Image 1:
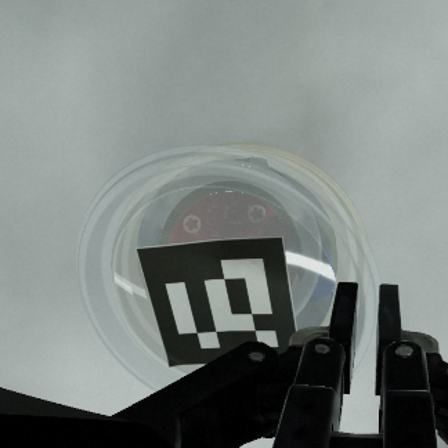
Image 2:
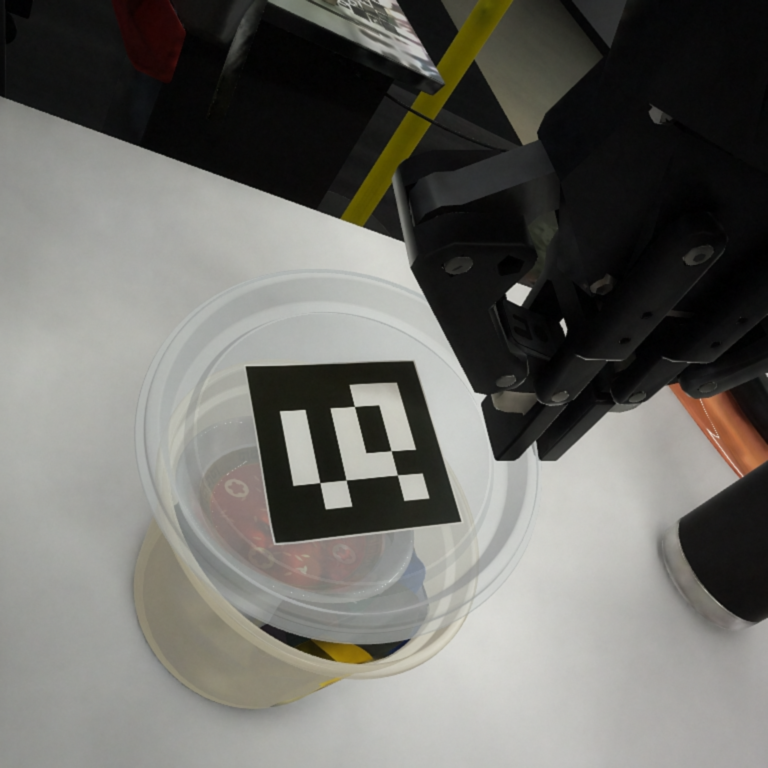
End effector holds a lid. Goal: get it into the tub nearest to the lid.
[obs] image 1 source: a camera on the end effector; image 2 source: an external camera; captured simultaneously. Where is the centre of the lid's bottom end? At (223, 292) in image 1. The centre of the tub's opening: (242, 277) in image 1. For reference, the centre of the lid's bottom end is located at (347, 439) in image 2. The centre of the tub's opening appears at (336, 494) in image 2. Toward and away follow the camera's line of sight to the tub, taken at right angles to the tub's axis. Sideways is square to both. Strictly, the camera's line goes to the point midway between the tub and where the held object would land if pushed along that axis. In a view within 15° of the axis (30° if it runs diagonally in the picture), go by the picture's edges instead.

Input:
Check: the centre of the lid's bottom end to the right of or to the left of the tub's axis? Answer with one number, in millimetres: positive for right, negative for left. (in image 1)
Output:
-8.1
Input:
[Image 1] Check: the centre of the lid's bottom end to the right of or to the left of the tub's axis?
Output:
left
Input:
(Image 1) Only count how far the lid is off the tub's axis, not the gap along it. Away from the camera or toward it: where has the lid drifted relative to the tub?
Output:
Toward it
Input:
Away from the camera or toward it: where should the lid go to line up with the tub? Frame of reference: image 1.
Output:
Away from it
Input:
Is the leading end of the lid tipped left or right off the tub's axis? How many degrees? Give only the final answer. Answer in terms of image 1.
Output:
right, 17 degrees
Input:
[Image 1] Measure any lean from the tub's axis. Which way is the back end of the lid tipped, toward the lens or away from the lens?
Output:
Away from the lens
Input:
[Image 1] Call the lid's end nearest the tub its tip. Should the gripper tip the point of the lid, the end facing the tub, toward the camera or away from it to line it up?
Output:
Away from it
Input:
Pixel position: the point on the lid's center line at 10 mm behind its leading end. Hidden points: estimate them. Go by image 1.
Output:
(217, 306)
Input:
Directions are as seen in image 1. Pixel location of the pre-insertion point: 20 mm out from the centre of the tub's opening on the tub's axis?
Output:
(245, 296)
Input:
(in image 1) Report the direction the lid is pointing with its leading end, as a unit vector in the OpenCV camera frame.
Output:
[0.09, -0.39, 0.92]
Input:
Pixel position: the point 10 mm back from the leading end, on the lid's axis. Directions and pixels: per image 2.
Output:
(355, 424)
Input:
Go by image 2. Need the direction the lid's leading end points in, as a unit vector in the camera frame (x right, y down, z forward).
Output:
[-0.28, 0.52, 0.81]
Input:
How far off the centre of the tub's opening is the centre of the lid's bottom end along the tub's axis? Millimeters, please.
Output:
23.7 mm
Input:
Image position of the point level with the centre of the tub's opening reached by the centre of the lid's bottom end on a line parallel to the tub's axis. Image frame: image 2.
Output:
(311, 481)
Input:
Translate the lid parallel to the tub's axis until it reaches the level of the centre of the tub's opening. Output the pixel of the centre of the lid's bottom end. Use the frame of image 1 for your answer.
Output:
(222, 270)
